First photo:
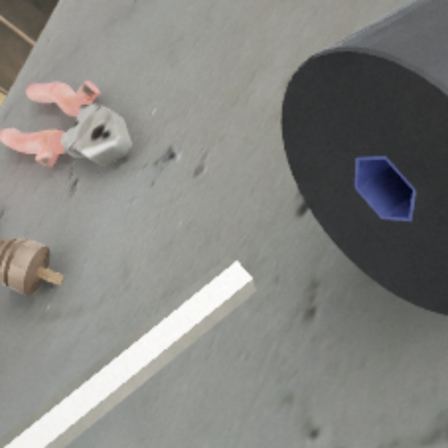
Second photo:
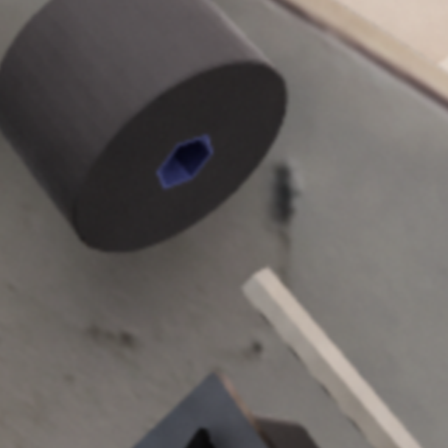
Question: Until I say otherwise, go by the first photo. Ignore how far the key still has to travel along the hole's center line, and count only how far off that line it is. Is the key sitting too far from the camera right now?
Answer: Yes
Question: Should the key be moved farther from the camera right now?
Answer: No
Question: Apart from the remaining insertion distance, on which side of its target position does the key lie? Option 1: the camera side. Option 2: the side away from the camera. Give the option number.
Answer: 2
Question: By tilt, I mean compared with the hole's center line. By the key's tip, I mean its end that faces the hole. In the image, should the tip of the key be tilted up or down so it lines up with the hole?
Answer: down
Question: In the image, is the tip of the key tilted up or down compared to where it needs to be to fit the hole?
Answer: up
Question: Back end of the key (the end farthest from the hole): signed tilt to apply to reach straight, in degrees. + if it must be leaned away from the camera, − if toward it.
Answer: -6.2°
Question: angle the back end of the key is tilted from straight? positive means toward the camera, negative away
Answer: -6.2°
